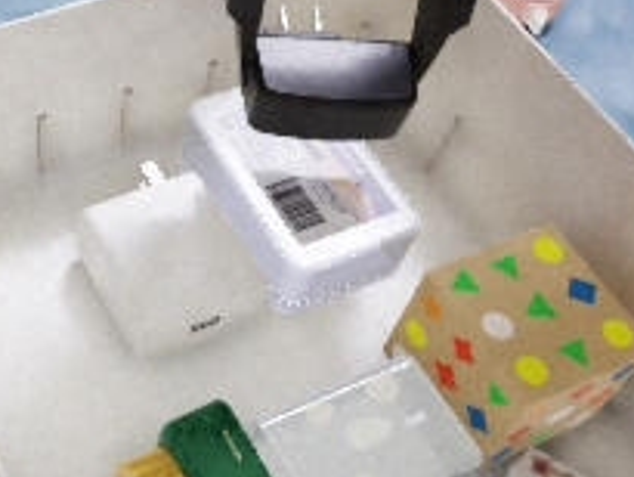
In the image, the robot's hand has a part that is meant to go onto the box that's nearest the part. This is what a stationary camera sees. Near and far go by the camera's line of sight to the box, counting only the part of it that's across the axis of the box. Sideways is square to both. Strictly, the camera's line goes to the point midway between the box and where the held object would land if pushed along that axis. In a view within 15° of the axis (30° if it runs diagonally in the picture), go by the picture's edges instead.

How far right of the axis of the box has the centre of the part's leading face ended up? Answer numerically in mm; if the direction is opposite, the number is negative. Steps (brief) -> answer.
Lower end at (319, 108), box at (301, 162)
Gap along the axis ≈ 31.5 mm
Pushed straight on, it lands at (300, 161)
Its miss has a component of 1.6 px left
Scale that way ≈ 2.59 px/mm
Offset = 1.6 / 2.59 = 0.6 mm
Answer: -0.6
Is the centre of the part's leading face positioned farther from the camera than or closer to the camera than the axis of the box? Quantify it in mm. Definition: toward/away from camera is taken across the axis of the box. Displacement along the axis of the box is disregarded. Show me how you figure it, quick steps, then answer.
Lower end at (319, 108), box at (301, 162)
Gap along the axis ≈ 31.5 mm
Pushed straight on, it lands at (300, 161)
Its miss has a component of 0.5 px farther from the camera
Scale that way ≈ 1.92 px/mm
Offset = 0.5 / 1.92 = 0.3 mm
Answer: farther, 0.3 mm
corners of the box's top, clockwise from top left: (181, 103), (305, 63), (431, 225), (298, 276)
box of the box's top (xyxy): [181, 63, 431, 276]
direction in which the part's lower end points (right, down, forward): [-0.05, 0.54, 0.84]
